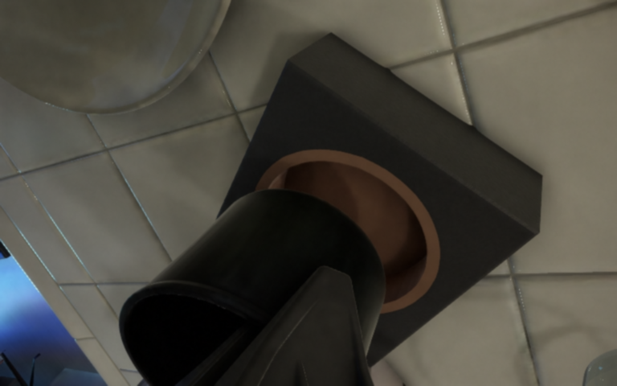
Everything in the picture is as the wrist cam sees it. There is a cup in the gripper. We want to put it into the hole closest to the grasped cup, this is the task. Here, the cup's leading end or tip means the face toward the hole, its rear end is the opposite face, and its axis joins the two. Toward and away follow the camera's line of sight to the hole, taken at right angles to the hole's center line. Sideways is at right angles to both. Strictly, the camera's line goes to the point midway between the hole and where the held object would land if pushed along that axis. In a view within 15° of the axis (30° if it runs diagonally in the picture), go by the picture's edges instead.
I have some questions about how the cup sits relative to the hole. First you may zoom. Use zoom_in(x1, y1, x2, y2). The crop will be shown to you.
zoom_in(140, 26, 500, 386)
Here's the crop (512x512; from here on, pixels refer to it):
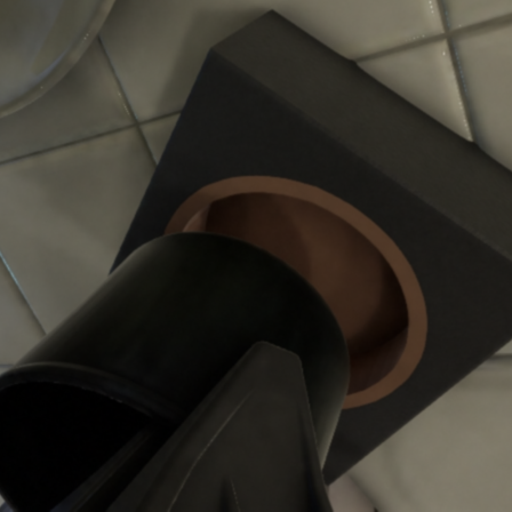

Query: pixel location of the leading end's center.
[231, 332]

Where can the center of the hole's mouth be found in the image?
[282, 303]

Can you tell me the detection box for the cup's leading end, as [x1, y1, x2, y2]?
[128, 228, 348, 420]

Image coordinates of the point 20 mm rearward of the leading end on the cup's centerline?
[200, 379]

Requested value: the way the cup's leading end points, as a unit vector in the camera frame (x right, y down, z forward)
[0.39, -0.51, 0.76]

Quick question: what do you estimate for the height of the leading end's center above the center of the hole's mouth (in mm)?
16

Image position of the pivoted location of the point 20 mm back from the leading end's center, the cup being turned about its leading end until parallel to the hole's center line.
[199, 379]

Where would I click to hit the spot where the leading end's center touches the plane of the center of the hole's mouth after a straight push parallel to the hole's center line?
[254, 299]

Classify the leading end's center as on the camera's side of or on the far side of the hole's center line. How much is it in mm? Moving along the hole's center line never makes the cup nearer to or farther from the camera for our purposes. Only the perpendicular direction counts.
5 mm to the far side

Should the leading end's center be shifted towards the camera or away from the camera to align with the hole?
Towards
